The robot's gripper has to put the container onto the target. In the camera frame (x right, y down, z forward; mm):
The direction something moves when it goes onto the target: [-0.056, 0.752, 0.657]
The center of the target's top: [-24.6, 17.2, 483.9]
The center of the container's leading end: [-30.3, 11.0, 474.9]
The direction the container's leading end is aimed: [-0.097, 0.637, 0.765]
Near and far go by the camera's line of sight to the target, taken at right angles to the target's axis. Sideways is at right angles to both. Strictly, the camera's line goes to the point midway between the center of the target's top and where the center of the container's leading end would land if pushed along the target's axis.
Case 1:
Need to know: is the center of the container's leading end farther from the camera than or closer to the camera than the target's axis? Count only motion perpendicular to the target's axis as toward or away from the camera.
closer

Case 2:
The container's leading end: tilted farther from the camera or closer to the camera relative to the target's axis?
farther

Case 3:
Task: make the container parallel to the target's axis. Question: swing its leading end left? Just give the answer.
no

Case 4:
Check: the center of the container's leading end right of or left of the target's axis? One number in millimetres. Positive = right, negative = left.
-6
